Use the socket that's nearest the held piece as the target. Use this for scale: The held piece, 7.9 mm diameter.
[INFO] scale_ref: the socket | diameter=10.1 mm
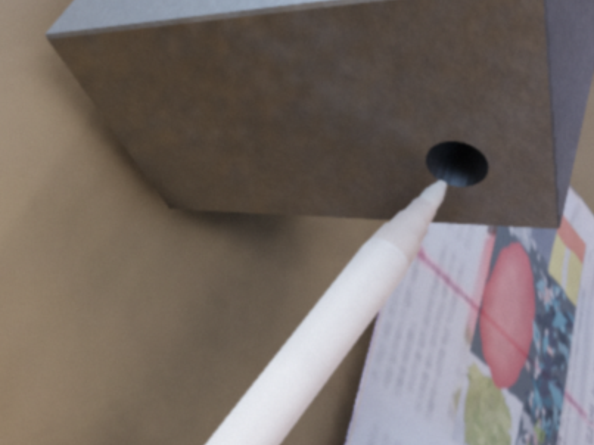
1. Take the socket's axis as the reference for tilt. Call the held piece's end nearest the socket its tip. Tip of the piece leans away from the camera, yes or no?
No
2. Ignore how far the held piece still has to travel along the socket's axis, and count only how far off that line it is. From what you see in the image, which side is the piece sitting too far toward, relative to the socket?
The left
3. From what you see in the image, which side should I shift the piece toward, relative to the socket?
The right
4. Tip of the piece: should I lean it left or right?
Left.
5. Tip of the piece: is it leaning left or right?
Right.
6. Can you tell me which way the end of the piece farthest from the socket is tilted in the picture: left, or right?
Left
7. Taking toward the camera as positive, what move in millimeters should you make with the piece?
2.7 mm
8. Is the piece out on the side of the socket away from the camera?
Yes
